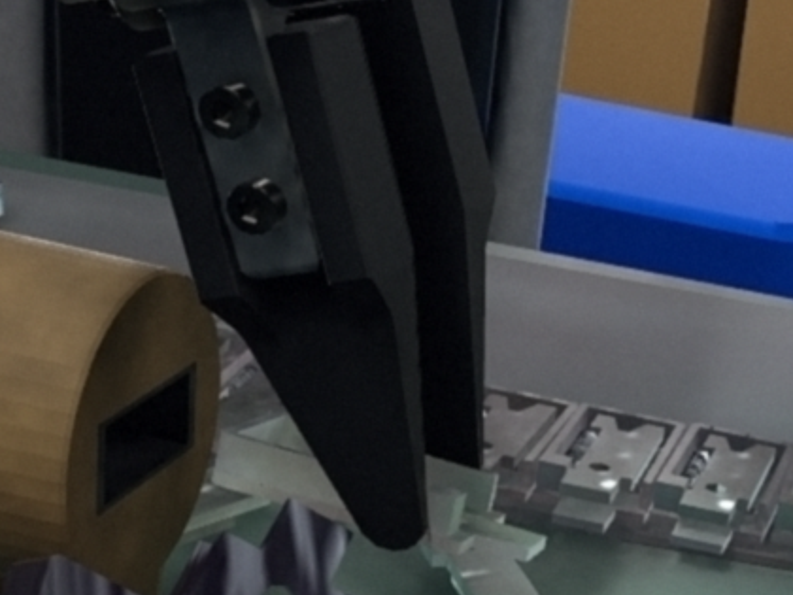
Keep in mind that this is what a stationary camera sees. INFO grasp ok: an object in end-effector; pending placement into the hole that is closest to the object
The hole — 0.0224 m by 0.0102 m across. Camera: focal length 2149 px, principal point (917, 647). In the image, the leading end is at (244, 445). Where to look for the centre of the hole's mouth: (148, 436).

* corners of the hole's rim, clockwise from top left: (105, 427), (190, 371), (187, 445), (104, 505)
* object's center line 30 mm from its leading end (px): (479, 513)
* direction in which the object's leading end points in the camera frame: [-0.96, -0.28, 0.02]
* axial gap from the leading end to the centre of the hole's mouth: 14 mm
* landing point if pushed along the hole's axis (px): (137, 421)
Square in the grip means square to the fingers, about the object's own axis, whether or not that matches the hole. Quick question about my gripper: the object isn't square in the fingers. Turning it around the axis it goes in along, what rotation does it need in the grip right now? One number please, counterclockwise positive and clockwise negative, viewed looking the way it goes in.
11°
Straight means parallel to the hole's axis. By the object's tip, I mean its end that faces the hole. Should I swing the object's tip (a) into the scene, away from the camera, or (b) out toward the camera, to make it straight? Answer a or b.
a
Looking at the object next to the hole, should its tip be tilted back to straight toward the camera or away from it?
Its tip should be tilted back away from the camera.
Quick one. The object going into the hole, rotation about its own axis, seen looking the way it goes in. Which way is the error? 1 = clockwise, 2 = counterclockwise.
1
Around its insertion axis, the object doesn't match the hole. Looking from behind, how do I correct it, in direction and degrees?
Counter-clockwise by 11°
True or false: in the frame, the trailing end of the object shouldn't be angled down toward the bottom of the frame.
True
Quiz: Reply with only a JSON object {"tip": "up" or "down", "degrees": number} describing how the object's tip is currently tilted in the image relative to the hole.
{"tip": "up", "degrees": 3}
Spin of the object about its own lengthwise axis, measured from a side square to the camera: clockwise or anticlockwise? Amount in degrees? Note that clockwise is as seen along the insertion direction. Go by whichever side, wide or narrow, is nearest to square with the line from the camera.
anticlockwise, 15 deg
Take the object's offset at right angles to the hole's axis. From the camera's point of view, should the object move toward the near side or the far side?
Toward the far side.
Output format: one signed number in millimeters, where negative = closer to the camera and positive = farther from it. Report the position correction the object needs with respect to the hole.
4
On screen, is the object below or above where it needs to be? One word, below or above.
above
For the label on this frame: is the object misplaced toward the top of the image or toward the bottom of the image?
Top
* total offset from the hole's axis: 4 mm
